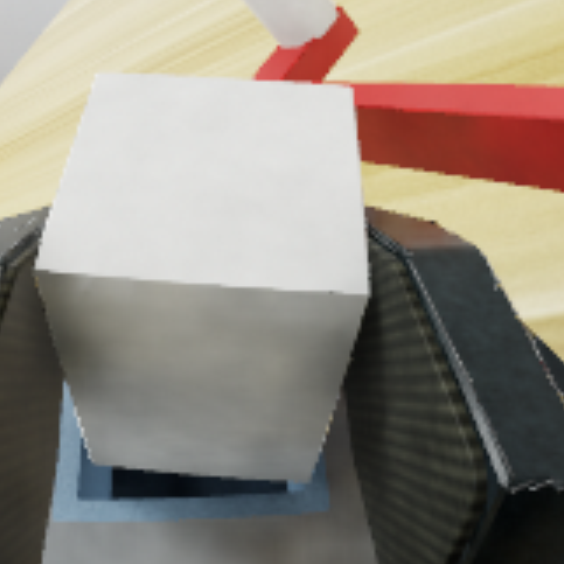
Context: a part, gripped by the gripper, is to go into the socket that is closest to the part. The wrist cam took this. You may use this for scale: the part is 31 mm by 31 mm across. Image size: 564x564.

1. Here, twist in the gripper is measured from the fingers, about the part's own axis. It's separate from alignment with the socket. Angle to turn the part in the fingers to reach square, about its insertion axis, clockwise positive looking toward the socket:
-7°
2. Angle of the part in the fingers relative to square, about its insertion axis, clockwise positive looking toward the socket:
+7°
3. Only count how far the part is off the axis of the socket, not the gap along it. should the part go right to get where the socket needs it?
no
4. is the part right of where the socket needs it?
yes
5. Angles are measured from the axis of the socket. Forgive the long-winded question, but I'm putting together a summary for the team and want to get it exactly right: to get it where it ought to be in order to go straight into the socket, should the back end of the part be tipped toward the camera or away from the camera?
Away
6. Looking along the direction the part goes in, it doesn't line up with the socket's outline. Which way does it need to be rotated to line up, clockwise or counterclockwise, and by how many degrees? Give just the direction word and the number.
counterclockwise 7
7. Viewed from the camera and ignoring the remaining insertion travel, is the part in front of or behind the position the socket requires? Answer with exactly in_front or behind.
behind
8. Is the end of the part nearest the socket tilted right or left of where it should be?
left
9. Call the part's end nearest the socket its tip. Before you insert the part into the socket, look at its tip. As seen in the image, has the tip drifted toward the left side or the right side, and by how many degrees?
The left side, 3 degrees
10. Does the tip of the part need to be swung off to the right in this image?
Yes.
